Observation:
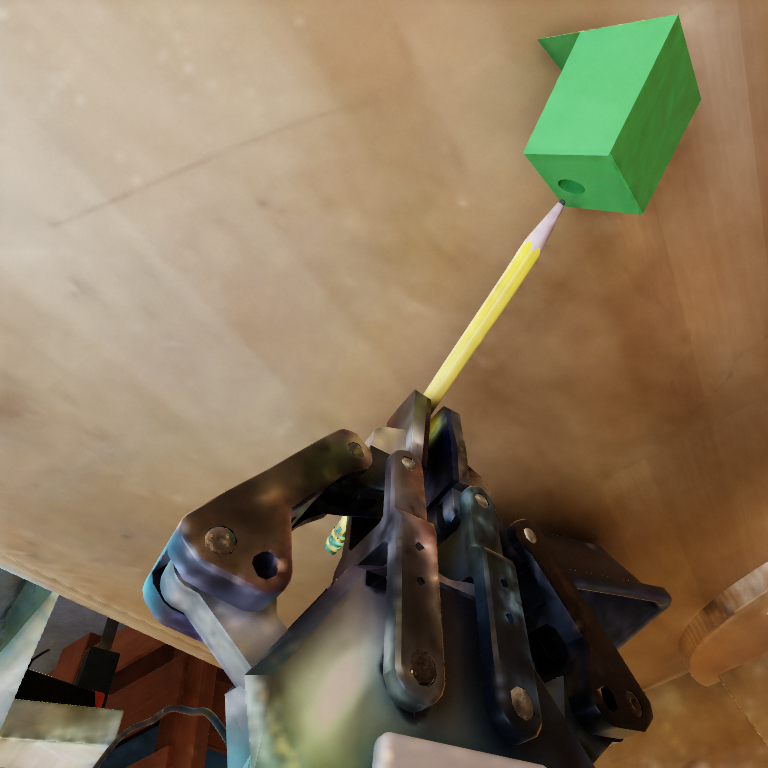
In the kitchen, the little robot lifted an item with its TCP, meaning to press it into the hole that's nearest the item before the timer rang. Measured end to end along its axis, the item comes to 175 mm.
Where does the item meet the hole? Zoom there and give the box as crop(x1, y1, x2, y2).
crop(490, 160, 630, 300)
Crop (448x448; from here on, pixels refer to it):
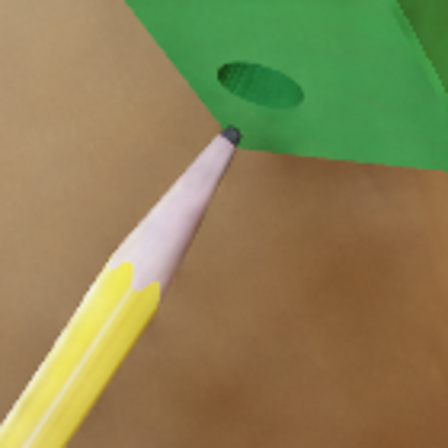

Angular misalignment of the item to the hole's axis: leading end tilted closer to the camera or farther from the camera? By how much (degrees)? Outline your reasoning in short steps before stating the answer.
If it were straight, the item would be seen about 68° from end-on
It's seen about 86° from end-on
Its back end leans 86 - 68 = 18° farther from the camera, so its leading end points closer to the camera
=> Closer, 18 degrees

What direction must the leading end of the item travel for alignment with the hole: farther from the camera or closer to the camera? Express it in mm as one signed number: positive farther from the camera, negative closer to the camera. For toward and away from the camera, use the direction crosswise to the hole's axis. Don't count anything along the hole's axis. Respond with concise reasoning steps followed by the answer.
Leading end at [237, 127], hole at [260, 85]
Gap along the axis ≈ 2.2 mm
Pushed straight in, it lands at [247, 105]
Its miss has a component of 23.4 px farther from the camera
Scale that way ≈ 4.54 px/mm
Offset = 23.4 / 4.54 = 5.2 mm
=> -5.2

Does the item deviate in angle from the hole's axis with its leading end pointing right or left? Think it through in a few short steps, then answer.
Leading end at [237, 127]
30 mm back along its center line: [59, 389]
If it were straight, that would be at [100, 405]
The difference has a component of 45.9 px left
At about 9.72 px/mm, that's 45.9 / 9.72 = 4.7 mm
Its back end leans asin(4.7 / 30) = 9° that way, so its leading end points right
=> Right

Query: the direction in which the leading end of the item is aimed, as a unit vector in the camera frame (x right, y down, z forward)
[0.48, -0.78, -0.41]
